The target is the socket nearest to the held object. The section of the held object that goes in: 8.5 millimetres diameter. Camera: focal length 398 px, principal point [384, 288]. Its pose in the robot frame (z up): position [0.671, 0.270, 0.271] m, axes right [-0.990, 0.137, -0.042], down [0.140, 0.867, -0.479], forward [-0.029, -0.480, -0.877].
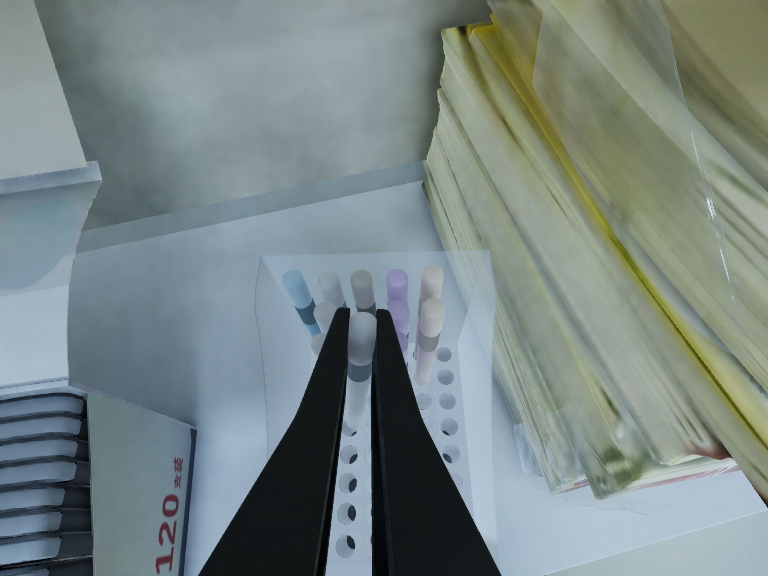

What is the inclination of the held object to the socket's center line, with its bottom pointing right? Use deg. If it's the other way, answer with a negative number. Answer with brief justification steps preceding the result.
Bottom at [354, 421]
50 mm back along its center line: [356, 401]
If it were straight, that would be at [342, 400]
The difference has a component of 14.0 px right
At about 2.27 px/mm, that's 14.0 / 2.27 = 6.2 mm
Its top leans asin(6.2 / 50) = 7° that way, so its bottom points left
So: -7
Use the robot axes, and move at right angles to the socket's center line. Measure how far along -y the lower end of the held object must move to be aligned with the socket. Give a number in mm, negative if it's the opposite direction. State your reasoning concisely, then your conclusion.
Move right ≈ -2.7 mm, along [-0.99, 0.14, 0.00]
Move down in the image ≈ 2.9 mm, along [0.14, 0.99, 0.00]
y: -2.7 × 0.14 + 2.9 × 0.99 = 2.5 mm
So: -2.5
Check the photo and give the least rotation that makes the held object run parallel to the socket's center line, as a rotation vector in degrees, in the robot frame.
[1, 7, 0]
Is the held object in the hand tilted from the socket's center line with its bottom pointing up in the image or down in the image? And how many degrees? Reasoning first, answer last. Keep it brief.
Bottom at [354, 421]
50 mm back along its center line: [356, 401]
If it were straight, that would be at [342, 400]
The difference has a component of 1.0 px down in the image
At about 2.31 px/mm, that's 1.0 / 2.31 = 0.4 mm
Its top leans asin(0.4 / 50) = 0° that way
So: 0°
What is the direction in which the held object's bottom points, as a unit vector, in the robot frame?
[0.12, -0.03, -0.99]
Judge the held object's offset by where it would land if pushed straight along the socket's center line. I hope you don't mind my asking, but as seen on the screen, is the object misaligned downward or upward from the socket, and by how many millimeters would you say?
Upward, 2.9 mm
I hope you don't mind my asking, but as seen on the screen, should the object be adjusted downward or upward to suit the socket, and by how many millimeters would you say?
Downward, 2.9 mm
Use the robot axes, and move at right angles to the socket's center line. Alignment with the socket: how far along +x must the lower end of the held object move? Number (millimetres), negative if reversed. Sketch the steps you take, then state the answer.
Move right ≈ -2.7 mm, along [-0.99, 0.14, 0.00]
Move down in the image ≈ 2.9 mm, along [0.14, 0.99, 0.00]
x: -2.7 × -0.99 + 2.9 × 0.14 = 3.1 mm
So: 3.1
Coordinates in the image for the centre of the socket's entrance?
[349, 427]
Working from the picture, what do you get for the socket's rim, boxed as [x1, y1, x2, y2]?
[341, 418, 358, 436]
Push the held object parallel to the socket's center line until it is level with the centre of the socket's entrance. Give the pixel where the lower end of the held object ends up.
[354, 421]
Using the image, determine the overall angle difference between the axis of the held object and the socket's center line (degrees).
7
